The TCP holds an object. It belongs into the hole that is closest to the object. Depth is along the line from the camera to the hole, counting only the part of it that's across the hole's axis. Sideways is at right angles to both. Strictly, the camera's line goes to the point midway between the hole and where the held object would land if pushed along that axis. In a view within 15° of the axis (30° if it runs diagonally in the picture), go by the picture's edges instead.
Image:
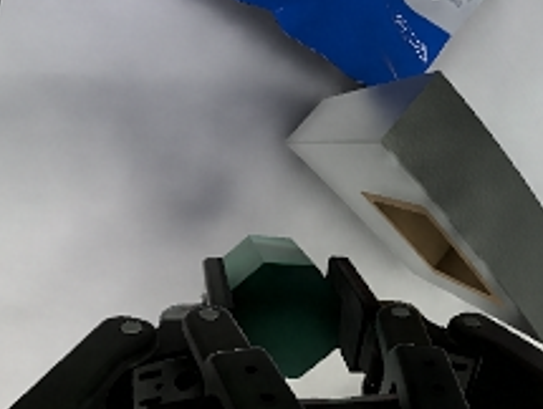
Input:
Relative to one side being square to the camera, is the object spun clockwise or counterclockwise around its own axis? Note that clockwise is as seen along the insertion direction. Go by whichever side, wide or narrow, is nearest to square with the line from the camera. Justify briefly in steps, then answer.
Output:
Across its leading end, its midline runs from [299, 246] to [331, 286]
Square to the camera, that would run from [298, 245] to [333, 288]
So it's rolled about 21° clockwise
Answer: Clockwise
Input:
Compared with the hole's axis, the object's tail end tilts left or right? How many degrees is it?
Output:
Left, 8 deg
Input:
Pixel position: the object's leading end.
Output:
[315, 267]
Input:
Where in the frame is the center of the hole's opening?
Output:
[430, 245]
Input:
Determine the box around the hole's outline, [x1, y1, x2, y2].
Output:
[370, 199, 493, 297]
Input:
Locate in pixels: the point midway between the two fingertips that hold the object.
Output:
[274, 282]
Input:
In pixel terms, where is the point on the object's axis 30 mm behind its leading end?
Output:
[246, 323]
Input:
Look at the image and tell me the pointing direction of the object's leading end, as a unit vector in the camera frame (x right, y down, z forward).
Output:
[0.75, -0.64, -0.17]
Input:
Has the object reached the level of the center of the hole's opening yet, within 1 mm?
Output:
No
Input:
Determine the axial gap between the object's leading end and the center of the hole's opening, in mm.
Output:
36.0 mm
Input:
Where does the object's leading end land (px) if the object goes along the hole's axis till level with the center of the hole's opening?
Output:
[386, 187]
